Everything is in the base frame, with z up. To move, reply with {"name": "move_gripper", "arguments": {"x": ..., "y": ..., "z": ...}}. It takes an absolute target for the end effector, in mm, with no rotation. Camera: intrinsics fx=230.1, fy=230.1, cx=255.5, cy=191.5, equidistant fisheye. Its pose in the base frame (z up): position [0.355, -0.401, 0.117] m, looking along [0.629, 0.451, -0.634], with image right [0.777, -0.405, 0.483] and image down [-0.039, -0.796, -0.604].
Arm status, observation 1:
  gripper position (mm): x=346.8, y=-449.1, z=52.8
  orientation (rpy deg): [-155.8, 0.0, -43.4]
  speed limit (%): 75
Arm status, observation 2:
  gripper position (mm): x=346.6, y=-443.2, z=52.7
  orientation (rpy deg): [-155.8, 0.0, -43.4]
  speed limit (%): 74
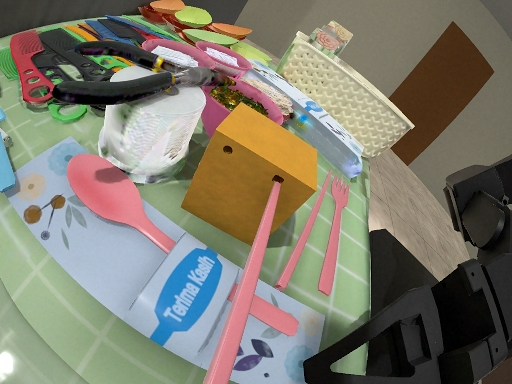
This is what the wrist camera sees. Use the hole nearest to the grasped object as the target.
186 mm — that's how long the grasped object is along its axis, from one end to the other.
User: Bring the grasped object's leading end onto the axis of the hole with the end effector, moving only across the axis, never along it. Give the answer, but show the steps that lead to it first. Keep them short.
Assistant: Now at x=346.6, y=-443.2, z=52.7
Move by x=-0.9, y=0.8, z=2.3
x: 346.6 - 0.9 = 345.7
y: -443.2 + 0.8 = -442.4
z: 52.7 + 2.3 = 55.0
Final answer: {"name": "move_gripper", "arguments": {"x": 345.7, "y": -442.4, "z": 55.0}}
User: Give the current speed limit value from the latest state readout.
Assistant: 74%
